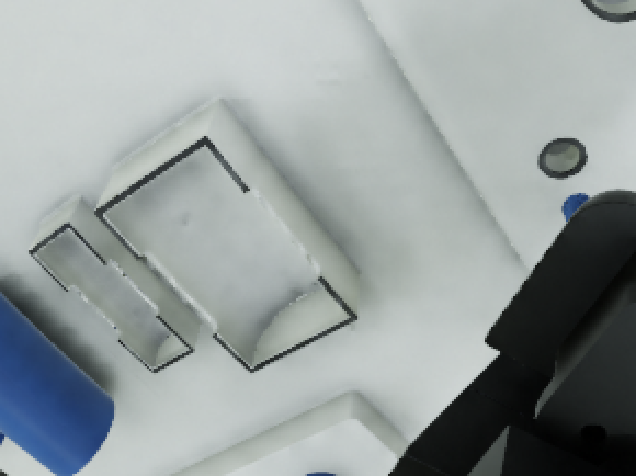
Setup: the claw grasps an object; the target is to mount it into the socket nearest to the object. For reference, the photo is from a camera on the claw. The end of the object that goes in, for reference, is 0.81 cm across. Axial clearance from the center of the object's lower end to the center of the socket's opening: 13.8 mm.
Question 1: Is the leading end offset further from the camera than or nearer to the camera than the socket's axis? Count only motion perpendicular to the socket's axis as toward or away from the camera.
Further
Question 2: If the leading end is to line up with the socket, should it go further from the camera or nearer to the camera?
Nearer
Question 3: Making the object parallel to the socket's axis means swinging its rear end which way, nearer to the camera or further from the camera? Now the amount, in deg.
Can't tell exactly from this view: probably between 31.0 deg nearer and 0.0 deg. I'd look again from closer, or from another side.
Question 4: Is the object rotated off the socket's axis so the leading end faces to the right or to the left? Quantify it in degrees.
Unclear from this view: somewhere between 15.0 deg left and 15.0 deg right. A closer look or another angle would help.
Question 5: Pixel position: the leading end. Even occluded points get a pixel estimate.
[577, 206]
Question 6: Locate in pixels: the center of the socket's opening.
[562, 158]
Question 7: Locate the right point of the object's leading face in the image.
[593, 199]
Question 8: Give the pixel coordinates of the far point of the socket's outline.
[568, 172]
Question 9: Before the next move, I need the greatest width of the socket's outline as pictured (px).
36
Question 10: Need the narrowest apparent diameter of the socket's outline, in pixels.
29
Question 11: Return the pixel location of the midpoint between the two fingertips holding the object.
[612, 258]
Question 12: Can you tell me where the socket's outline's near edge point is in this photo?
[557, 144]
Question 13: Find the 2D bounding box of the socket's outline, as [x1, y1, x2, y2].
[545, 143, 580, 173]
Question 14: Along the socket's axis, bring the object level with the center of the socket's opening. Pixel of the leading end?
[566, 176]
